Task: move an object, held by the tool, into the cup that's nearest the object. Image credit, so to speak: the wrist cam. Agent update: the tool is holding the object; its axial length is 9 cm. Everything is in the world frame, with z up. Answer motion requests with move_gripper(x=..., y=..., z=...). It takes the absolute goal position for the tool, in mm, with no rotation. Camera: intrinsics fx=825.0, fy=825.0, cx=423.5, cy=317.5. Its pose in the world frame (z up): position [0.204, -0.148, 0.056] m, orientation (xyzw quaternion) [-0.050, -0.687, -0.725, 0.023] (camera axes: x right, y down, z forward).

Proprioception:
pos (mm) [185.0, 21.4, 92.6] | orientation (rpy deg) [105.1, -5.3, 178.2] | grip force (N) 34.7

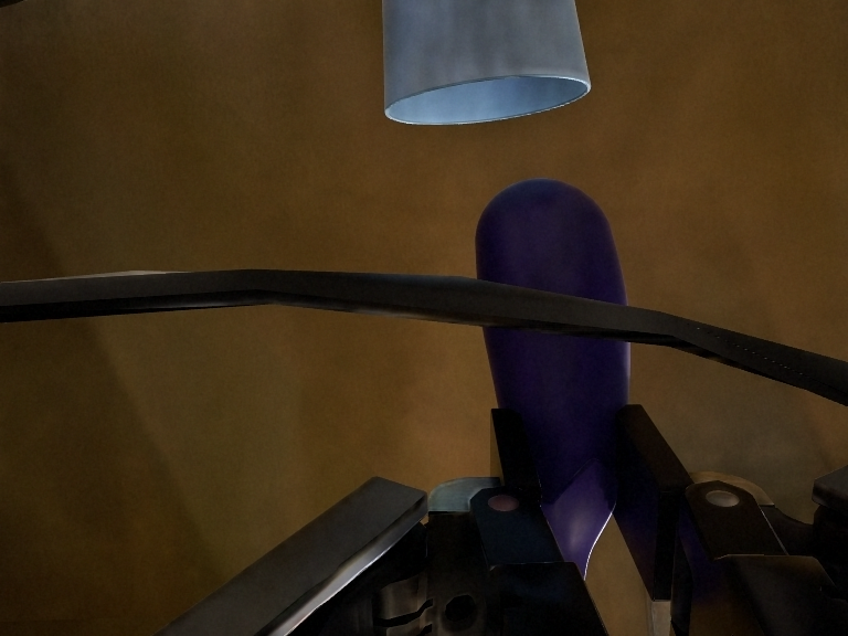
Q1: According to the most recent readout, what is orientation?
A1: [105.1, -5.3, 178.2]
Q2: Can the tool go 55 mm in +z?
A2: move_gripper(x=185.0, y=21.4, z=147.6)
